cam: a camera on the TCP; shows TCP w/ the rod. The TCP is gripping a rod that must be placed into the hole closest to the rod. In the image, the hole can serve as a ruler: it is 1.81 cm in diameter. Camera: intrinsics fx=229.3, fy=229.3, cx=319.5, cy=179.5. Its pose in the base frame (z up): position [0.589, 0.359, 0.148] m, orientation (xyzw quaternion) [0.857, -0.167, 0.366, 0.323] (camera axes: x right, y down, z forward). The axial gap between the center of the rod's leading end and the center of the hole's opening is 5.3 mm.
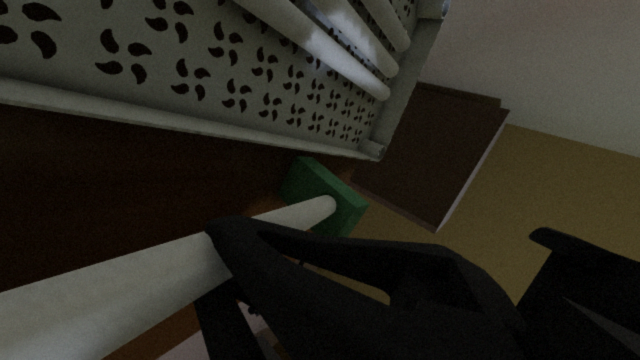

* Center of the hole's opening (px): [326, 203]
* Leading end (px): [326, 205]
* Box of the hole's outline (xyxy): [318, 192, 335, 213]
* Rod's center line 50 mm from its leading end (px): [302, 216]
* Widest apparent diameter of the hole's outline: 21 px
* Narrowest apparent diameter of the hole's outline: 17 px
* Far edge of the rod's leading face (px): [316, 207]
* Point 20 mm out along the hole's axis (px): [312, 205]
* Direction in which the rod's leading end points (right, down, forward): [0.32, -0.03, 0.95]
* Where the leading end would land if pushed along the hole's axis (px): [329, 204]
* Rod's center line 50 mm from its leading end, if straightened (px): [283, 213]
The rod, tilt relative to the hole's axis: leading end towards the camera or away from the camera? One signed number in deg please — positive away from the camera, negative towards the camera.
17
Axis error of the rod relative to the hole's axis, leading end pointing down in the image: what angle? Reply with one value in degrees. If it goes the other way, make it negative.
-4
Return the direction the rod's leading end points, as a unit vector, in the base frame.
[0.72, -0.63, -0.27]
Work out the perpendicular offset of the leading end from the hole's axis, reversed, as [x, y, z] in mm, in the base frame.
[-0.2, -0.3, -3.5]
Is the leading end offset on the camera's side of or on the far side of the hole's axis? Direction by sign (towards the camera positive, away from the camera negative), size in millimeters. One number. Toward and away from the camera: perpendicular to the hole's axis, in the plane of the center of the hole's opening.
3.0
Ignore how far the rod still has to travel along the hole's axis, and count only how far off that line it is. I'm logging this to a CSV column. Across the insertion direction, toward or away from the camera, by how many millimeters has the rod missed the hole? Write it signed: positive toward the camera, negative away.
3.0
